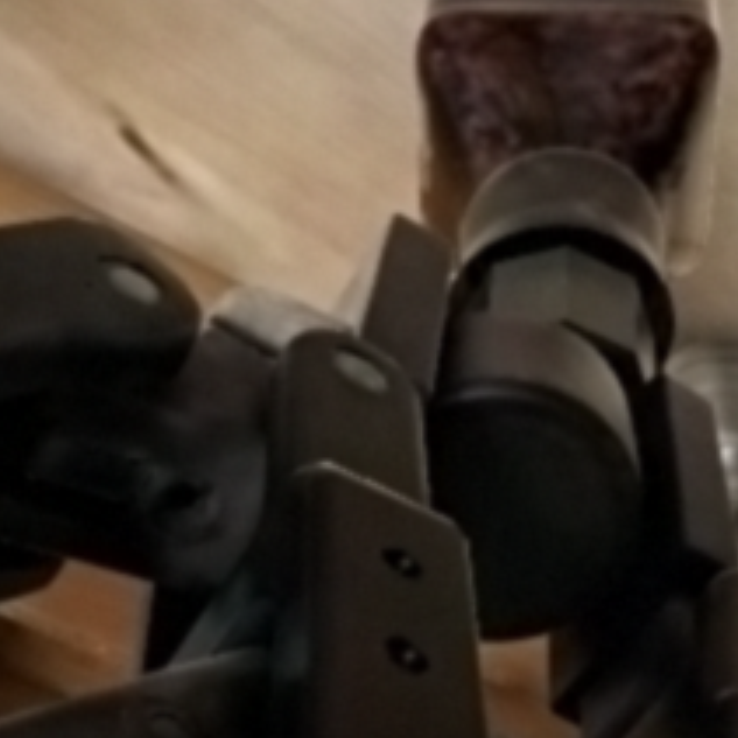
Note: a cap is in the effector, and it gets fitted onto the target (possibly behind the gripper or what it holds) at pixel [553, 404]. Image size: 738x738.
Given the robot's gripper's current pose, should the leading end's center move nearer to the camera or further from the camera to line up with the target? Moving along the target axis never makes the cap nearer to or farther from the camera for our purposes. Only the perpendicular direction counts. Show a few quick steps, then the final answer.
Leading end at [497, 434], target at [553, 404]
Gap along the axis ≈ 12.2 mm
Pushed straight on, it lands at [502, 362]
Its miss has a component of 39.1 px nearer to the camera
Scale that way ≈ 7.5 px/mm
Offset = 39.1 / 7.5 = 5.2 mm
Answer: further
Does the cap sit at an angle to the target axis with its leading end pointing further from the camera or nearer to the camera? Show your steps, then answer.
Leading end at [497, 434]
10 mm back along its center line: [496, 480]
If it were straight, that would be at [492, 500]
The difference has a component of 18.2 px nearer to the camera
At about 7.94 px/mm, that's 18.2 / 7.94 = 2.3 mm
Its tail end leans asin(2.3 / 10) = 13° that way, so its leading end points further from the camera
Answer: further
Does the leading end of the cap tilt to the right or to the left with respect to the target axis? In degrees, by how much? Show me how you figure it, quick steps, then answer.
Leading end at [497, 434]
10 mm back along its center line: [496, 480]
If it were straight, that would be at [492, 500]
The difference has a component of 3.4 px to the right
At about 10.47 px/mm, that's 3.4 / 10.47 = 0.3 mm
Its tail end leans asin(0.3 / 10) = 2° that way, so its leading end points to the left
Answer: left, 2°
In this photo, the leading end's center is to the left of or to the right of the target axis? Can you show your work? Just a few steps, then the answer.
Leading end at [497, 434], target at [553, 404]
Gap along the axis ≈ 12.2 mm
Pushed straight on, it lands at [502, 362]
Its miss has a component of 53.0 px to the left
Scale that way ≈ 9.38 px/mm
Offset = 53.0 / 9.38 = 5.7 mm
Answer: left
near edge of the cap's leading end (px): [502, 309]
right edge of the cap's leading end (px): [631, 440]
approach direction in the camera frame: [0.05, -0.66, 0.75]
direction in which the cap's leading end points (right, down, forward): [0.01, -0.47, 0.88]
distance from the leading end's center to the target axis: 7.7 mm
